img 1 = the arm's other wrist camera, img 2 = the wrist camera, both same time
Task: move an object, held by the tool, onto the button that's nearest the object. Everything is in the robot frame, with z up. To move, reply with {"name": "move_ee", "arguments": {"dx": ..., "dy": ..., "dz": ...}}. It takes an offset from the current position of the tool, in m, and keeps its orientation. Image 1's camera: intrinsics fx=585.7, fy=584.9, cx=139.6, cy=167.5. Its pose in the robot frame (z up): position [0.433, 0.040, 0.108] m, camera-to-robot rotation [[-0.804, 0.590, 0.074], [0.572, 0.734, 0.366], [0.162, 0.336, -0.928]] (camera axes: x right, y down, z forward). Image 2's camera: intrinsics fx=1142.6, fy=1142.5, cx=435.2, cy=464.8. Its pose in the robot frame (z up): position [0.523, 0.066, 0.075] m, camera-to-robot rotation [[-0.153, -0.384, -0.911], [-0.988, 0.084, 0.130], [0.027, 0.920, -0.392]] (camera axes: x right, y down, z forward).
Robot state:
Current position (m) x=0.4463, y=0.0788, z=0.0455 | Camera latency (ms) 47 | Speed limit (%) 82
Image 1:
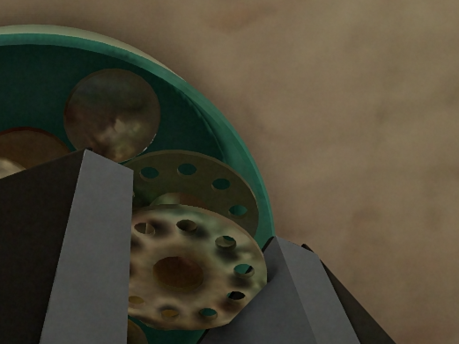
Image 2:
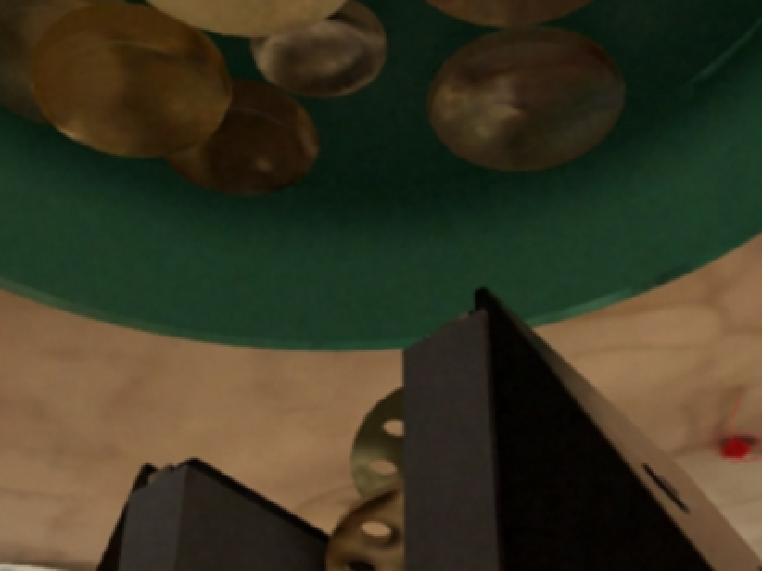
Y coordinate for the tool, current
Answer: 0.0788
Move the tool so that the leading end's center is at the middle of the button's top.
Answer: {"name": "move_ee", "arguments": {"dx": 0.0015, "dy": -0.0060, "dz": -0.0335}}
